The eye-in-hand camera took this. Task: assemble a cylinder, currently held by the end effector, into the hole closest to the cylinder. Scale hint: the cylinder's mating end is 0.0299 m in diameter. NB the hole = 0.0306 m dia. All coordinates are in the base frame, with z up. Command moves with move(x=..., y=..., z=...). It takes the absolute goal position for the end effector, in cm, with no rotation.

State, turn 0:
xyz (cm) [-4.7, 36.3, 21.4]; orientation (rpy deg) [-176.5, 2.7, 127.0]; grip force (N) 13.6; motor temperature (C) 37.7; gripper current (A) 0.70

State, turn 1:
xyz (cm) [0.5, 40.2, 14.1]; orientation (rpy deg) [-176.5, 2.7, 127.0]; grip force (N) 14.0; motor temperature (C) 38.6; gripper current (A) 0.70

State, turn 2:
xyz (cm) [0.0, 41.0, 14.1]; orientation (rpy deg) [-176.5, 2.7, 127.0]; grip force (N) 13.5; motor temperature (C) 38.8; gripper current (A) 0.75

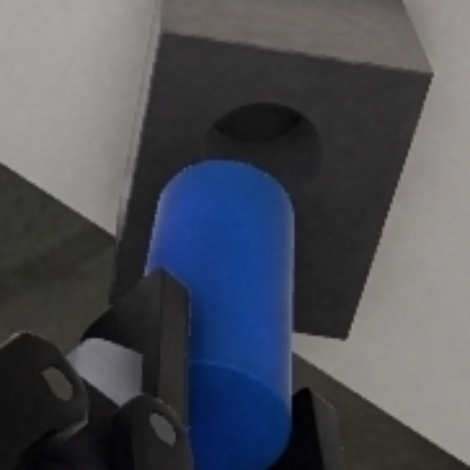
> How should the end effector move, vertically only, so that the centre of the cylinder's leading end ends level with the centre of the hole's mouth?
move(x=0.0, y=41.0, z=10.6)

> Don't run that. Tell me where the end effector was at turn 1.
[0.5, 40.2, 14.1]

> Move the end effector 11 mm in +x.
move(x=1.1, y=41.0, z=14.1)
